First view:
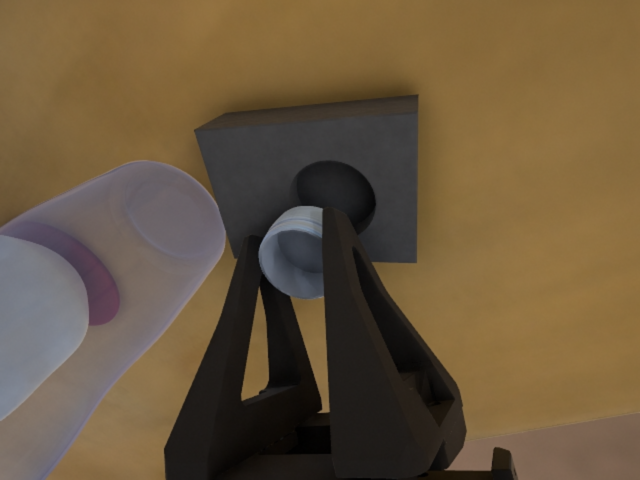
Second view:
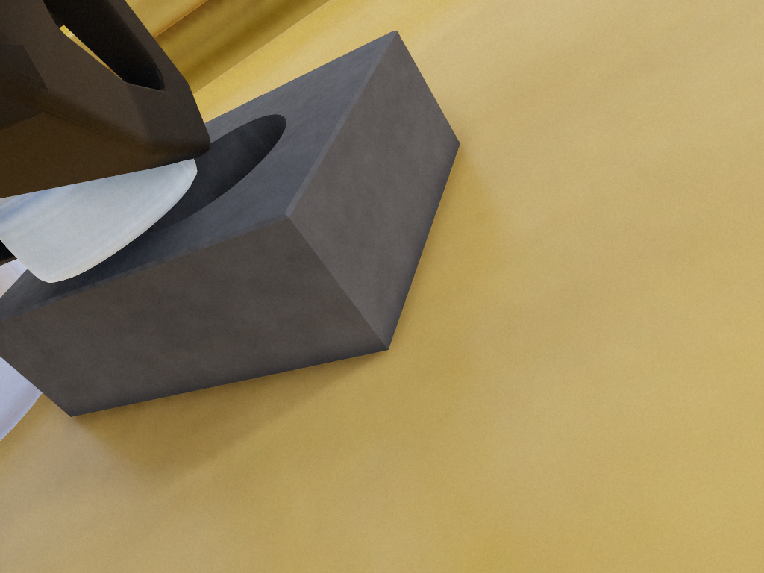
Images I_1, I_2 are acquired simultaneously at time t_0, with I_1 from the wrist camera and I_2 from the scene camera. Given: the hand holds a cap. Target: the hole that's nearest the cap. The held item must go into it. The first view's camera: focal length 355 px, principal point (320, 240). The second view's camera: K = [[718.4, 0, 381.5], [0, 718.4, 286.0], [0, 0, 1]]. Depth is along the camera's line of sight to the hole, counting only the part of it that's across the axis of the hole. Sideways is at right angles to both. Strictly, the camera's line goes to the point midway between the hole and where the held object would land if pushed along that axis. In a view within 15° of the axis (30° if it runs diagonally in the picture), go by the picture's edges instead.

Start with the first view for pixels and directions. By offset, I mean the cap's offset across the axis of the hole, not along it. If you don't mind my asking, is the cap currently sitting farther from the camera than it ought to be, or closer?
farther

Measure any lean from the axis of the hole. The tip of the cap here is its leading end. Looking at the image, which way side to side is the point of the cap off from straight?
Right

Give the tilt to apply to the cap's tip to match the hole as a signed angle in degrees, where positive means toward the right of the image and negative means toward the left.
-3°

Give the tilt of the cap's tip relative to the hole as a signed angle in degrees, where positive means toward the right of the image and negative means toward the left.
+3°

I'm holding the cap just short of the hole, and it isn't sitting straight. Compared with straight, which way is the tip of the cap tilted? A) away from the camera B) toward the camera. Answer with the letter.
A
